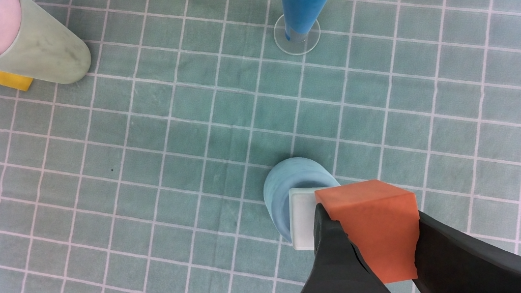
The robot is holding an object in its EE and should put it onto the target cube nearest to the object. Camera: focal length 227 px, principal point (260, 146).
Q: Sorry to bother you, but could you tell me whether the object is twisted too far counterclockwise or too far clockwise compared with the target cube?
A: Counterclockwise
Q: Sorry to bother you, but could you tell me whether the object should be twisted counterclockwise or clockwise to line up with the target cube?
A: Clockwise
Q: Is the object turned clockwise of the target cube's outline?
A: No.
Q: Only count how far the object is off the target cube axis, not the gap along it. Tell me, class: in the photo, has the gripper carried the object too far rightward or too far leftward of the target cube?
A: It has carried it too far rightward.
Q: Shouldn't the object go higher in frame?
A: No
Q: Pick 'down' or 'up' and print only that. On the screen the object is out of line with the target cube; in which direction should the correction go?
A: down
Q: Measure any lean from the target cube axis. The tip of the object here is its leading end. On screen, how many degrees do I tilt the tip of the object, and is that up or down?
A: 4°, down
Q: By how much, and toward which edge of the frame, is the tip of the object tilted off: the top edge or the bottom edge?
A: 4° toward the top edge
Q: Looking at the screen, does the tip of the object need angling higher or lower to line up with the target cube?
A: Lower
